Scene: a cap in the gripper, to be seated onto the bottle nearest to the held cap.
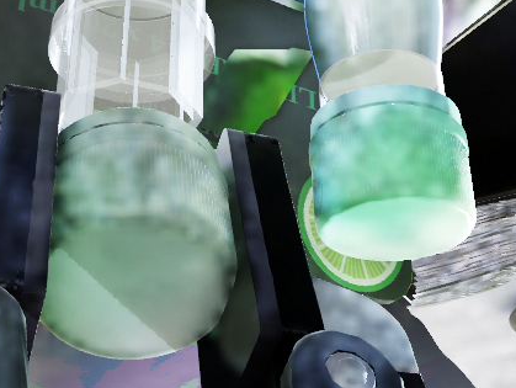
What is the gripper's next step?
Swing the cap's tail end 3 degrees left and 24 degrees away from the camera, pivoting on its leading end. Then push it straight on.

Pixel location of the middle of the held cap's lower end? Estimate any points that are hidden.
(129, 183)

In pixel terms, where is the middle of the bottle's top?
(127, 119)

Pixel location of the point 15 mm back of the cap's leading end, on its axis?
(131, 260)

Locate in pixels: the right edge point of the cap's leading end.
(221, 185)

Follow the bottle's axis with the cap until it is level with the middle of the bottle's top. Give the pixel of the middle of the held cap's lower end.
(133, 121)
